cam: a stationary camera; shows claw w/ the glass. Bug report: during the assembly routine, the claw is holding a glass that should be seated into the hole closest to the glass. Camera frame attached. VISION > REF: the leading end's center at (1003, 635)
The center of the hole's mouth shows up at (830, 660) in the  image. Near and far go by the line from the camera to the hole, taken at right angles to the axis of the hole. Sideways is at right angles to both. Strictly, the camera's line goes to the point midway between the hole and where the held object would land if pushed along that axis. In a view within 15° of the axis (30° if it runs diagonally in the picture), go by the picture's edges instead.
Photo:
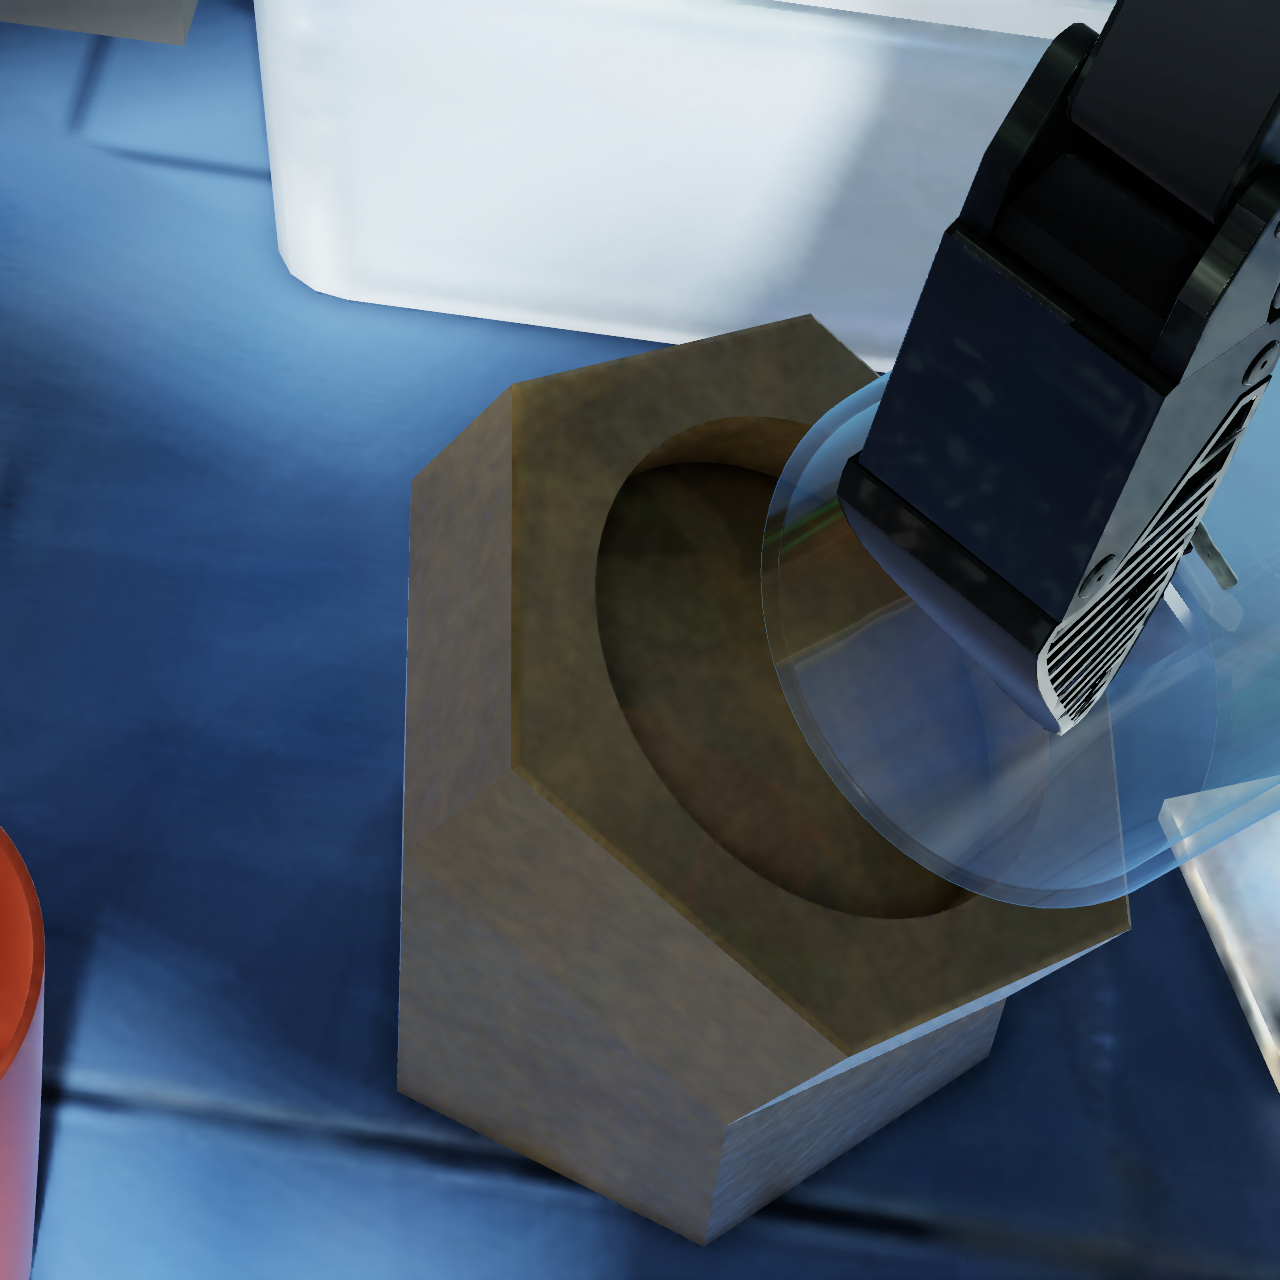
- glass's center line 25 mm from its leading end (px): (1119, 565)
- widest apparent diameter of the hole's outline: 550 px
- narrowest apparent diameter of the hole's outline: 390 px
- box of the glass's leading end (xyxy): [759, 374, 1229, 908]
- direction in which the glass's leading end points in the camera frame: [-0.48, 0.34, 0.81]
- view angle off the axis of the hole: 45°
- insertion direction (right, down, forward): [-0.53, 0.42, 0.74]
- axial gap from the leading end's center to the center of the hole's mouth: 40 mm
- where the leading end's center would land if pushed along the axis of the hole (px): (828, 755)
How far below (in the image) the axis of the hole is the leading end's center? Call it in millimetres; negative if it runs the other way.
+11
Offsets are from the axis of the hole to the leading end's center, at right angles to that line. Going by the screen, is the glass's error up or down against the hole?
The error is down on the screen.
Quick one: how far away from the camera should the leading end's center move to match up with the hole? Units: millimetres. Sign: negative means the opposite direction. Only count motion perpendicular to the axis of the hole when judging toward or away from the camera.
+11
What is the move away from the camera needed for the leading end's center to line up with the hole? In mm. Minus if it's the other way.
+11
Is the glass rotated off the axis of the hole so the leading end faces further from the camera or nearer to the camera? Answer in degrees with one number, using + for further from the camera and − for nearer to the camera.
+6
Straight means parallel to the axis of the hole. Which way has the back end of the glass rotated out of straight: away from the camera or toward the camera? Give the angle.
Toward the camera, 6°
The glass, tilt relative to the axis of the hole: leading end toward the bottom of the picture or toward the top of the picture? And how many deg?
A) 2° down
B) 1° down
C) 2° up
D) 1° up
C
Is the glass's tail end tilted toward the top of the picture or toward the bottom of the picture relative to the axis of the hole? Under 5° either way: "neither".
neither
